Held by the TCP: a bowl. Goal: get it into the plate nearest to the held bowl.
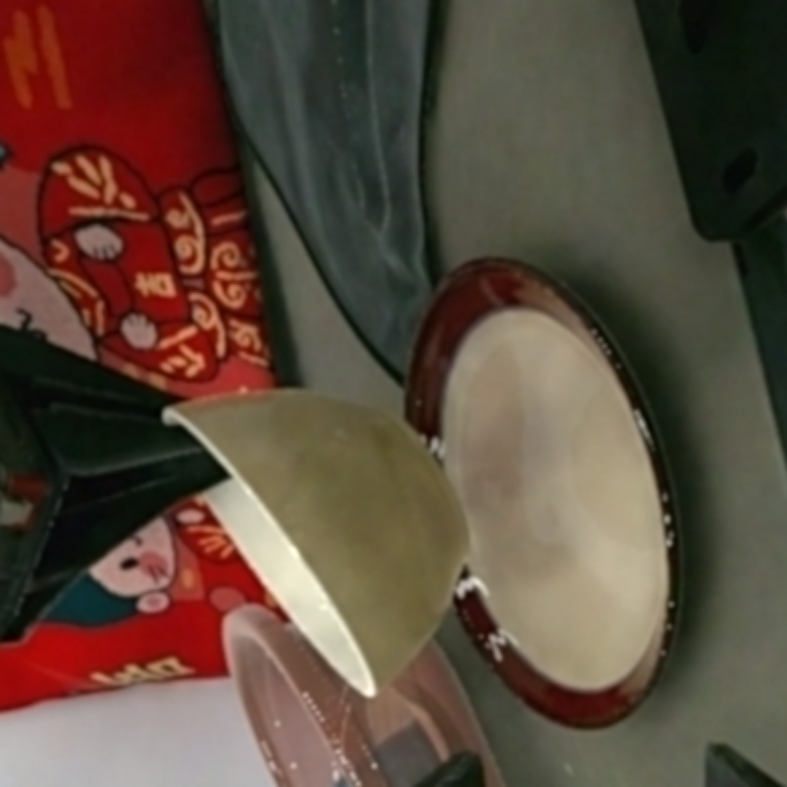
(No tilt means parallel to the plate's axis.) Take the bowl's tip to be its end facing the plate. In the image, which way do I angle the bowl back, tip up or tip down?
Tip down

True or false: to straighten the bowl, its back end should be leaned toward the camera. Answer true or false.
true

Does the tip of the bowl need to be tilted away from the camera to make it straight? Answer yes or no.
yes
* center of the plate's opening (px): (513, 527)
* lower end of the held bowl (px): (417, 489)
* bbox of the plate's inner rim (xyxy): [408, 266, 667, 724]
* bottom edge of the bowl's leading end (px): (461, 564)
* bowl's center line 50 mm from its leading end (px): (311, 548)
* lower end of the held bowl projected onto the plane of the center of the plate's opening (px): (496, 472)
